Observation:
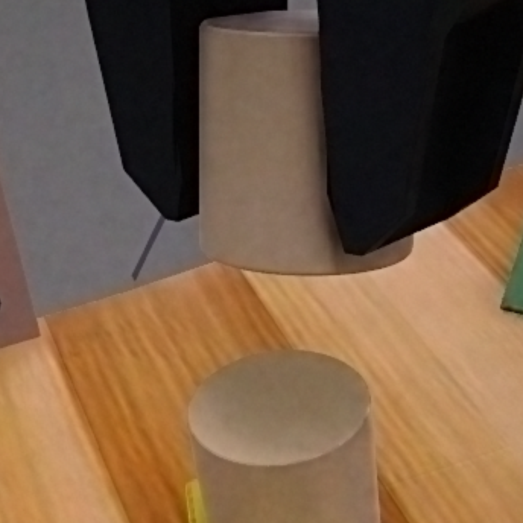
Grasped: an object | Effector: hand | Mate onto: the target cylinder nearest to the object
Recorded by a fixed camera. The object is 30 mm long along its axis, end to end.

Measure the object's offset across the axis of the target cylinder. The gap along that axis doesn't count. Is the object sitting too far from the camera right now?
No

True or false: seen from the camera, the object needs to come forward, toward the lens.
False

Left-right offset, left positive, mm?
-6.6 mm

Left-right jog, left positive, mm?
6.6 mm

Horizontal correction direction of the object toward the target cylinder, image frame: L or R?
L

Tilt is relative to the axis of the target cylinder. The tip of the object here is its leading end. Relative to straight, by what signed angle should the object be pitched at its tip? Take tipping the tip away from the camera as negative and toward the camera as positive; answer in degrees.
-17°

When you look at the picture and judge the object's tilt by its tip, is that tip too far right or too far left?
The tip is too far left.
